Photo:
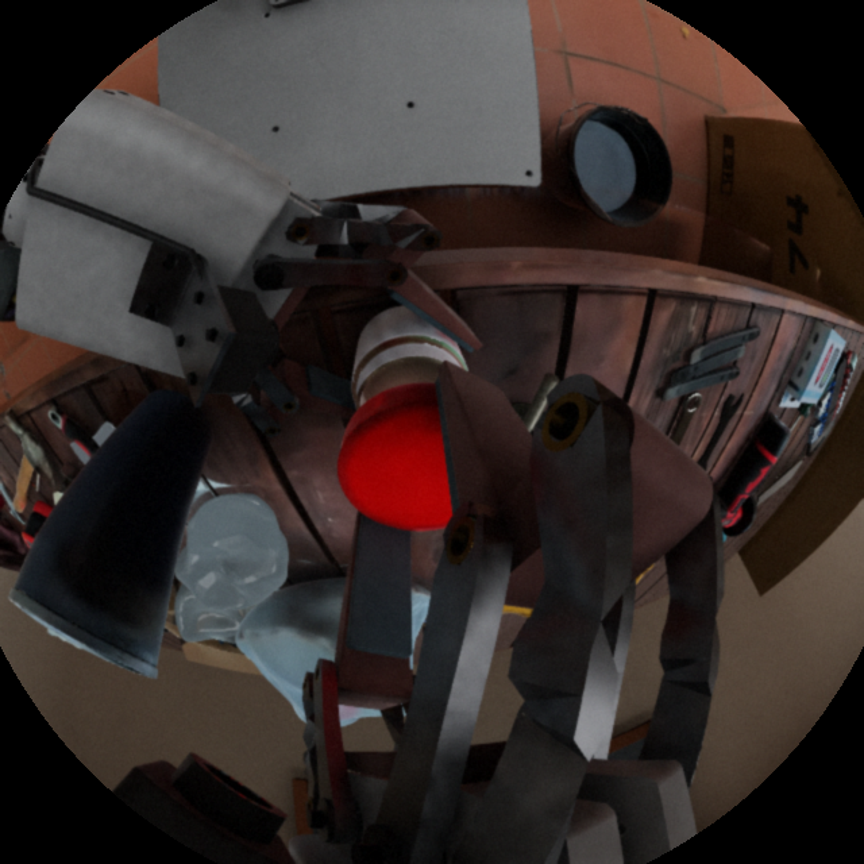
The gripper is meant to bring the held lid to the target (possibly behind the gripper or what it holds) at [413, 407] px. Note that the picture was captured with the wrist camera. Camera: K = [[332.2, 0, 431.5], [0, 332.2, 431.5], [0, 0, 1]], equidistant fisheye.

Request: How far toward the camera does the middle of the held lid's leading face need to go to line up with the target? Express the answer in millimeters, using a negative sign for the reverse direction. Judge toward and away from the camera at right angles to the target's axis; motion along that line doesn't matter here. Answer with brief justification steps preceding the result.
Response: Leading end at [421, 453], target at [413, 407]
Gap along the axis ≈ 34.2 mm
Pushed straight on, it lands at [414, 399]
Its miss has a component of 8.1 px toward the camera
Scale that way ≈ 1.87 px/mm
Offset = 8.1 / 1.87 = 4.3 mm
Answer: -4.3
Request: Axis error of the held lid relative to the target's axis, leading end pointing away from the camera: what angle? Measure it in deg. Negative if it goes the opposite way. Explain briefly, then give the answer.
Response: If it were straight, the held lid would be seen about 44° from end-on
It's seen about 38° from end-on
Its rear end leans 44 - 38 = 6° toward the camera, so its leading end points away from the camera
Answer: 6
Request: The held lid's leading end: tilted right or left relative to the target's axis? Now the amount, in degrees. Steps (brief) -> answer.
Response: Leading end at [421, 453]
10 mm back along its center line: [422, 472]
If it were straight, that would be at [424, 474]
The difference has a component of 1.3 px left
At about 3.03 px/mm, that's 1.3 / 3.03 = 0.4 mm
Its rear end leans asin(0.4 / 10) = 2° that way, so its leading end points right
Answer: right, 2°
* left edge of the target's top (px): [356, 415]
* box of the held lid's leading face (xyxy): [342, 382, 499, 507]
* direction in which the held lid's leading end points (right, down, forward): [-0.07, -0.56, 0.83]
